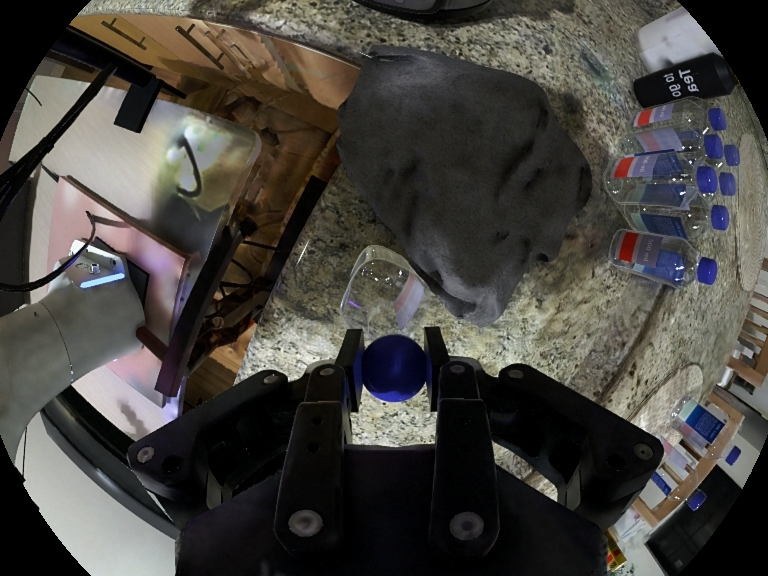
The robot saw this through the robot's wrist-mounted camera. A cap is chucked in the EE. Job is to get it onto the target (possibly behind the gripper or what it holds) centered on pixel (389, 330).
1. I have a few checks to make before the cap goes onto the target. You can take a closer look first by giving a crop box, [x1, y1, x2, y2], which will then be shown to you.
[330, 280, 480, 430]
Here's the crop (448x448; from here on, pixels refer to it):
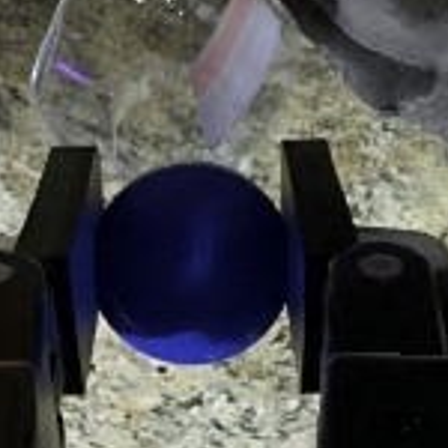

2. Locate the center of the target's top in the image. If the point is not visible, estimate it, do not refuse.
x=177, y=149

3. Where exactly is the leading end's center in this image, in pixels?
x=191, y=252

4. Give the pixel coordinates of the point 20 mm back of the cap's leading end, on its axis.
x=191, y=270

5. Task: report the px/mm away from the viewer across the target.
4.7

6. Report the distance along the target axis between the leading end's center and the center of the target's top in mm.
29.9 mm

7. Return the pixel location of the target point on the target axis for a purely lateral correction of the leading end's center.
x=188, y=219

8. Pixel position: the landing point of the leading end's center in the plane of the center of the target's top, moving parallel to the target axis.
x=180, y=178

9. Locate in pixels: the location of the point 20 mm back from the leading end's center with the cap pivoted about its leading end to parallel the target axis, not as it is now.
x=201, y=319

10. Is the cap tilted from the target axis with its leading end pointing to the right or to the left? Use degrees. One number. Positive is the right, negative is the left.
1

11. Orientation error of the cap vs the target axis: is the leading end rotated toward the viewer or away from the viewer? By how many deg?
away, 23°

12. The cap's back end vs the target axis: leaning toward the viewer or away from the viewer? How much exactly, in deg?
toward, 23°

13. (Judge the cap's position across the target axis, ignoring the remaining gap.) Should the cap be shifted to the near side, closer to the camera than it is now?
Yes
